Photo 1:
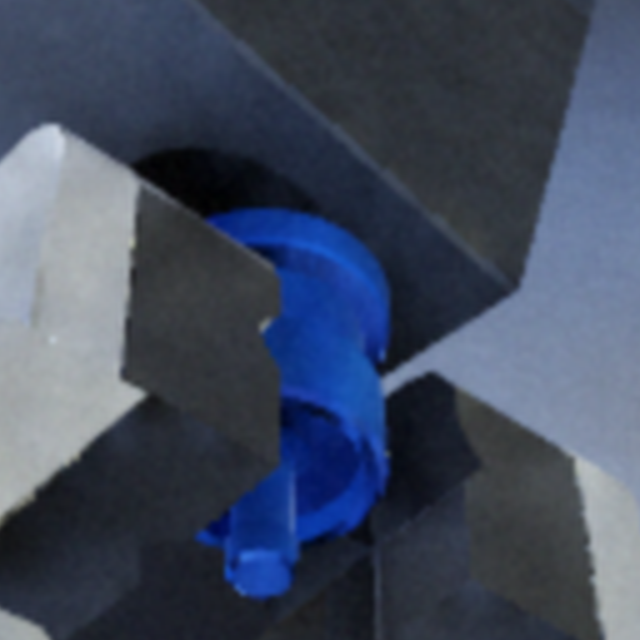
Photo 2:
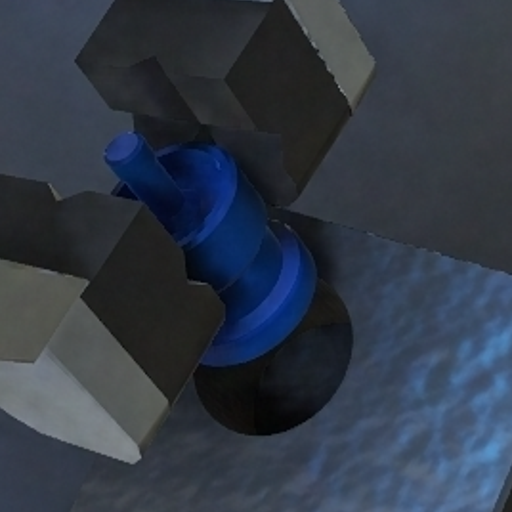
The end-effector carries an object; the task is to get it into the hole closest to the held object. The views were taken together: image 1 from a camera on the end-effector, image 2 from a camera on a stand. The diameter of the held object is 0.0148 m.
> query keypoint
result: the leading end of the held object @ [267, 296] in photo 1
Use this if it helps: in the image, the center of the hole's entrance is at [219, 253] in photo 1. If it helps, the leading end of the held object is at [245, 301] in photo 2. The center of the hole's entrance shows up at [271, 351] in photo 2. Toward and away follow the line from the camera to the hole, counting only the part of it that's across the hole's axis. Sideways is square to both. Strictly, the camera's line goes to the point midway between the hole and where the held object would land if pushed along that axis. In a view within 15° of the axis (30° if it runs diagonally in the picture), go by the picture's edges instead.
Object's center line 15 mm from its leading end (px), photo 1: [262, 477]
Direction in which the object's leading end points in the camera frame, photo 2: [0.47, 0.61, 0.63]
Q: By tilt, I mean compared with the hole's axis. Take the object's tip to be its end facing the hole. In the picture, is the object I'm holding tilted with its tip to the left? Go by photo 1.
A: Yes
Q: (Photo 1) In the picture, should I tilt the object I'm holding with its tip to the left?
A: No
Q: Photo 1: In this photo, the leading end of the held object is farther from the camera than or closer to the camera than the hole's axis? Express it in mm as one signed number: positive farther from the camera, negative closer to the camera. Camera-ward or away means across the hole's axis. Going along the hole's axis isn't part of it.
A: -1.3
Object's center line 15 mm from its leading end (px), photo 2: [166, 200]
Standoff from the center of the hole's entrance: 3.3 mm
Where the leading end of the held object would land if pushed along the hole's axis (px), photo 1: [281, 263]
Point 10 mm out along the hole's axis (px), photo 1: [172, 358]
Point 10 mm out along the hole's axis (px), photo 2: [223, 310]
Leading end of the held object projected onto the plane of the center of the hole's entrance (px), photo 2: [260, 315]
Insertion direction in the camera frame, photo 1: [0.24, -0.63, 0.74]
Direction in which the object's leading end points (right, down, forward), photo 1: [0.00, -0.66, 0.75]
